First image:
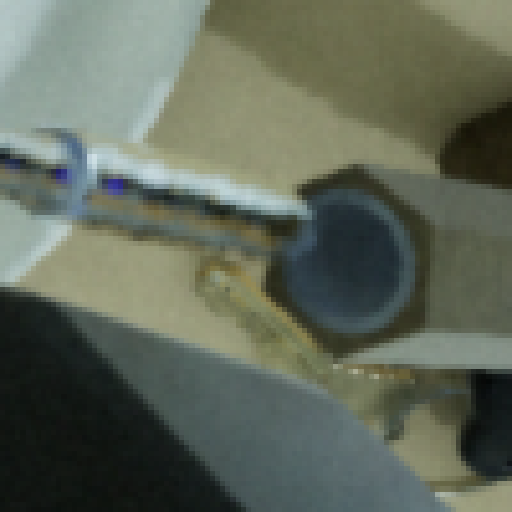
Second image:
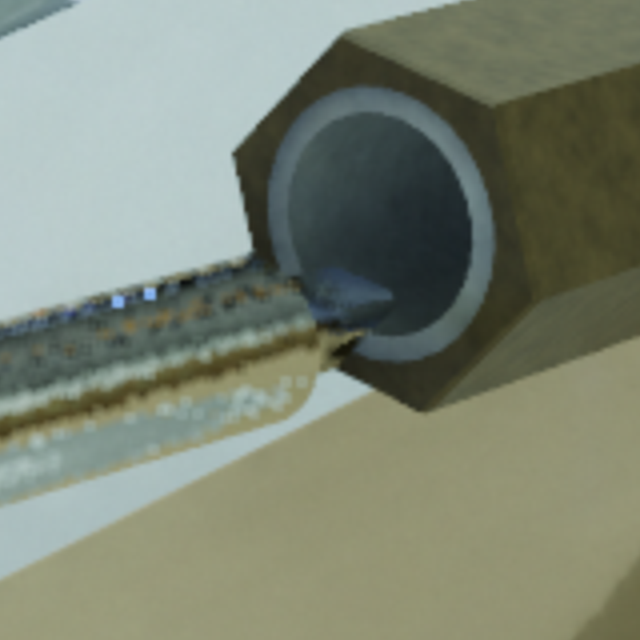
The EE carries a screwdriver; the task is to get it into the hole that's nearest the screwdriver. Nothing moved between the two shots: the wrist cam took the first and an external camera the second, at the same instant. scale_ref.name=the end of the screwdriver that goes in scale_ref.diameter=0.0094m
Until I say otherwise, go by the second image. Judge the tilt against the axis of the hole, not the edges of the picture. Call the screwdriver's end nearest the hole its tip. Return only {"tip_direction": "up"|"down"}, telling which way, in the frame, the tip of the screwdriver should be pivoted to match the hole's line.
{"tip_direction": "up"}
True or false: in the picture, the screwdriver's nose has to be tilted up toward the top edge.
True
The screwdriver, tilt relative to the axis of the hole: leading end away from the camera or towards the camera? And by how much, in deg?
towards, 3 degrees
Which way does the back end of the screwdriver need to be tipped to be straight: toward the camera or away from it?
The back end needs to be tipped toward the camera.
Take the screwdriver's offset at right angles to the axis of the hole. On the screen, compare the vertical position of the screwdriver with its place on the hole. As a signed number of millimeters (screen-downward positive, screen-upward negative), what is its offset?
+4.4 mm
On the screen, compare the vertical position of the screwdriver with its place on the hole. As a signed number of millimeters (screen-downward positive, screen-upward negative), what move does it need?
-4.4 mm
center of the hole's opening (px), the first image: [345, 260]
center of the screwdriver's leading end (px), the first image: [315, 233]
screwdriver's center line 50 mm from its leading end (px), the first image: [91, 181]
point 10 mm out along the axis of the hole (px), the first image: [302, 255]
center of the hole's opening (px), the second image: [378, 224]
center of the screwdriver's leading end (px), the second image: [391, 301]
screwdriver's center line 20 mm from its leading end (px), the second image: [149, 370]
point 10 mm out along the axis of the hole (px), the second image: [270, 258]
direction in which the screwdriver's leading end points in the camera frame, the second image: [0.72, -0.19, 0.67]
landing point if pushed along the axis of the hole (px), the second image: [394, 300]
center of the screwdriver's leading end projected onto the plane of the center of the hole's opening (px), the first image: [316, 234]
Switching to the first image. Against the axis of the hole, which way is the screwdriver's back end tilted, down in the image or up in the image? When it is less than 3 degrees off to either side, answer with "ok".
ok
